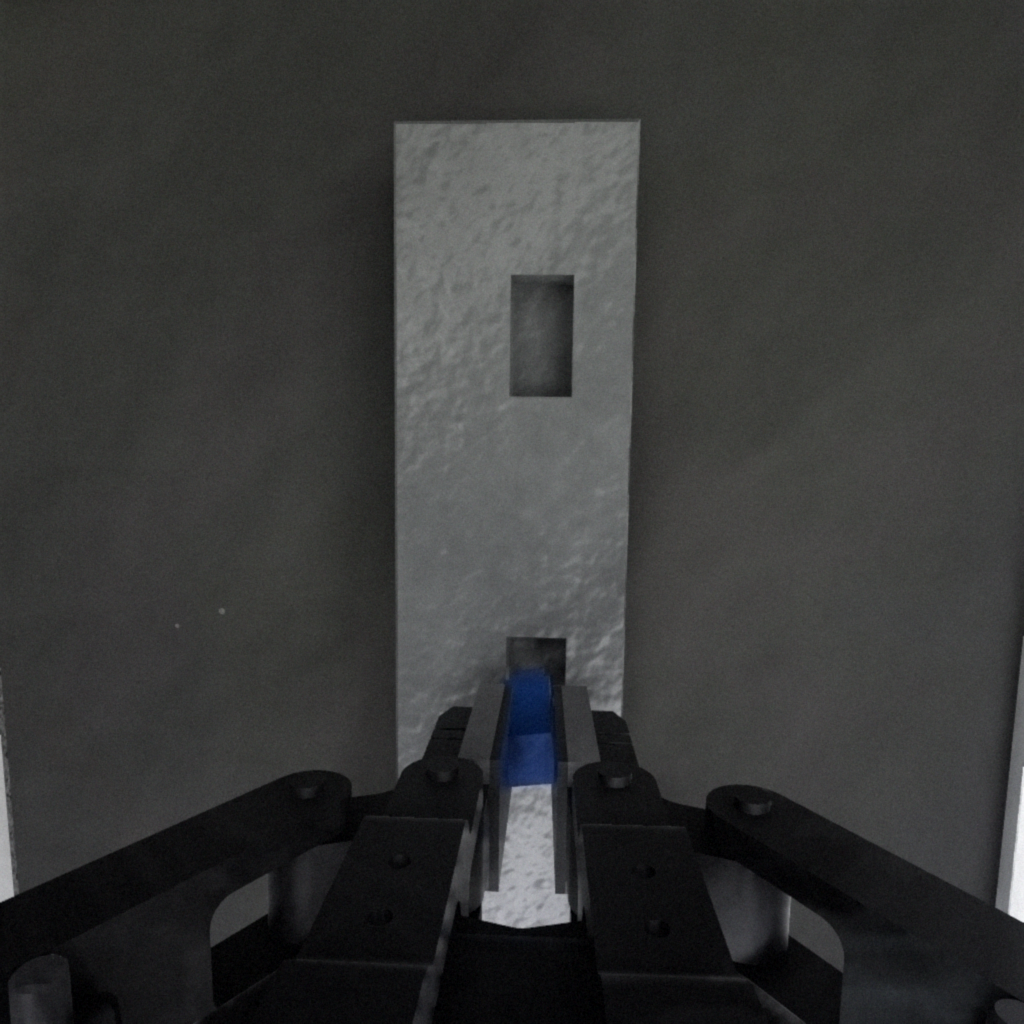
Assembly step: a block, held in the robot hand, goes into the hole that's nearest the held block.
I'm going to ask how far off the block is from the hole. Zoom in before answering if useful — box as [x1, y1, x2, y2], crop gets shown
[410, 540, 670, 800]
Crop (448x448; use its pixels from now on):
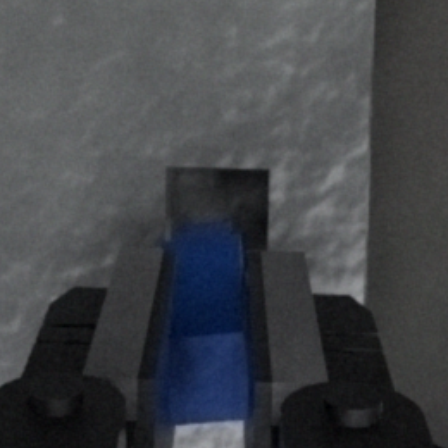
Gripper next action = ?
Turn the block 7 degrees clockwise, as seen from its back end. Move the block 0.004 m toward the camera. Then guide it straight in.
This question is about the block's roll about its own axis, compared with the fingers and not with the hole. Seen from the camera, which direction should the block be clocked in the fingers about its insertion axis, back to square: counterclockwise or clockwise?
clockwise
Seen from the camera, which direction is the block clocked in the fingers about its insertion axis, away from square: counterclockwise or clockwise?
counterclockwise
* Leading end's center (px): [212, 293]
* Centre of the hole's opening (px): [216, 263]
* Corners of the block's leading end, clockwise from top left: [178, 224], [230, 219], [245, 360], [193, 365]
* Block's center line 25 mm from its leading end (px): [207, 377]
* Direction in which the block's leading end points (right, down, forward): [0.05, -0.10, 0.99]
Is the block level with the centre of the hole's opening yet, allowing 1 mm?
Yes
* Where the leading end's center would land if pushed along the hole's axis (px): [212, 291]
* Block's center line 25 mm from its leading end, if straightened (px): [203, 379]
